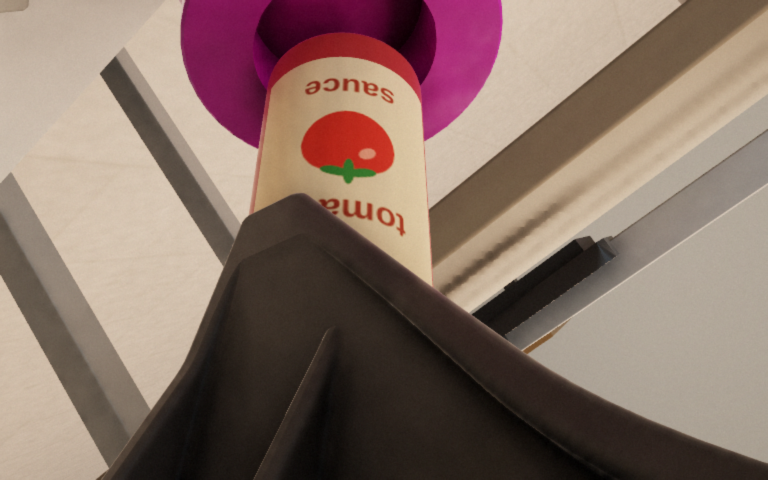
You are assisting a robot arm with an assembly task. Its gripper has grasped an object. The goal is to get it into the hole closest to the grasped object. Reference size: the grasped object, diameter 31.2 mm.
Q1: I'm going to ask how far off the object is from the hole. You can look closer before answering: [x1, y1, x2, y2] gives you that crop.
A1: [110, 0, 490, 380]
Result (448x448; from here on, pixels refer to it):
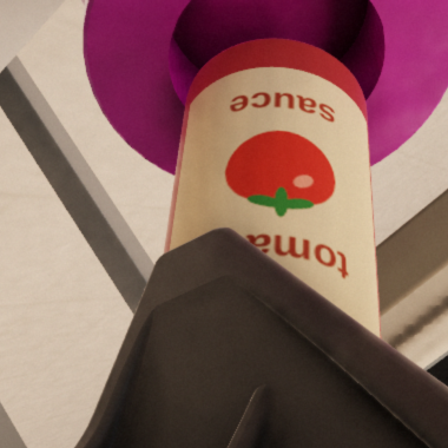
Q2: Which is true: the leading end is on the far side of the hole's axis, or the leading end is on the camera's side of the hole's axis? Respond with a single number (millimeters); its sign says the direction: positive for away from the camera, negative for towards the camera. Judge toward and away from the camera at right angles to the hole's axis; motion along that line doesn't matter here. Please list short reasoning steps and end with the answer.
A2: Leading end at x=276, y=110, hole at x=278, y=62
Gap along the axis ≈ 2.3 mm
Pushed straight in, it lands at x=275, y=102
Its miss has a component of 38.9 px away from the camera
Scale that way ≈ 4.76 px/mm
Offset = 38.9 / 4.76 = 8.2 mm
Answer: 8.2
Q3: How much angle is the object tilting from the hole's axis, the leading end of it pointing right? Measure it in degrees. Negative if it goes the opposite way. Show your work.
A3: Leading end at x=276, y=110
30 mm back along its center line: x=271, y=238
If it were straight, that would be at x=298, y=237
The difference has a component of 26.6 px left
At about 6.62 px/mm, that's 26.6 / 6.62 = 4.0 mm
Its rear end leans asin(4.0 / 30) = 8° that way, so its leading end points right
Answer: 8
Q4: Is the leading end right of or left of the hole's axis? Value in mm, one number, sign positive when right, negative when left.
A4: -1.7
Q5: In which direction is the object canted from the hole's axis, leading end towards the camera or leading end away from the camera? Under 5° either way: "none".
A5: none
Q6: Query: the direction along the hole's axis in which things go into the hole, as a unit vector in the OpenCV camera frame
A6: [-0.14, -0.77, 0.63]
